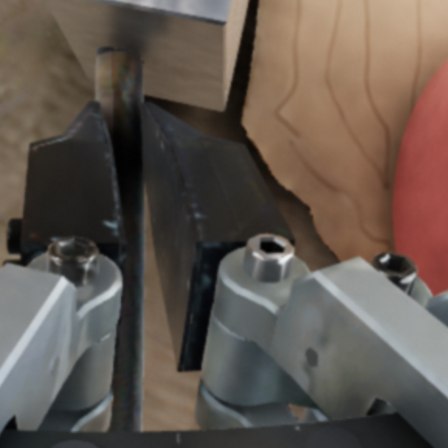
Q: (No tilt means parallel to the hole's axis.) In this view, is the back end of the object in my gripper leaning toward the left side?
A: No
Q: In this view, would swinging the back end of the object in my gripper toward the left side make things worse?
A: No
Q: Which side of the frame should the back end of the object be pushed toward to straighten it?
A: Left
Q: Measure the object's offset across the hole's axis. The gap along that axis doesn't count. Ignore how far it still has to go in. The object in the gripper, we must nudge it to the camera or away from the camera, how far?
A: Away from the camera, 5.1 mm.
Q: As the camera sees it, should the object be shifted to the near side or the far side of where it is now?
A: the far side
